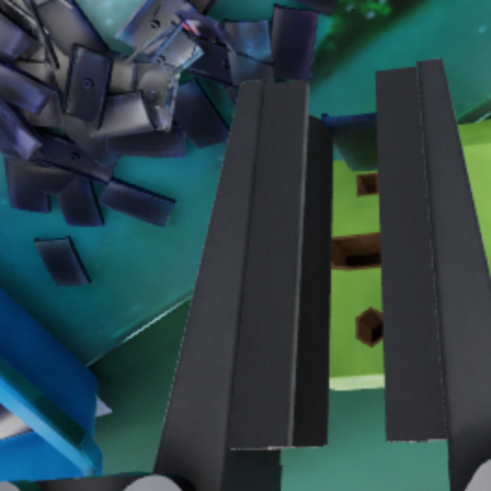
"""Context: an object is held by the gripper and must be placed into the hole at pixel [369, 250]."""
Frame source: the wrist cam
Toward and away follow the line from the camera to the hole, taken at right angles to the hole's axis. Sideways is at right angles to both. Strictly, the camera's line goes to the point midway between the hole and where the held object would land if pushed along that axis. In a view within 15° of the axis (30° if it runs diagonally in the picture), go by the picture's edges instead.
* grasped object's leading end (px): [381, 165]
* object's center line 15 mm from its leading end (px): [369, 140]
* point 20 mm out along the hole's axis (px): [351, 227]
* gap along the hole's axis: 14.9 mm
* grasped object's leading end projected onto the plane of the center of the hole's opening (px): [391, 187]
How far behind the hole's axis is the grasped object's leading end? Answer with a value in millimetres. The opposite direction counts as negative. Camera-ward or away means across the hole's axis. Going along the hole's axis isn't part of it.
10.5
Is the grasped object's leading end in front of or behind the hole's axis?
behind
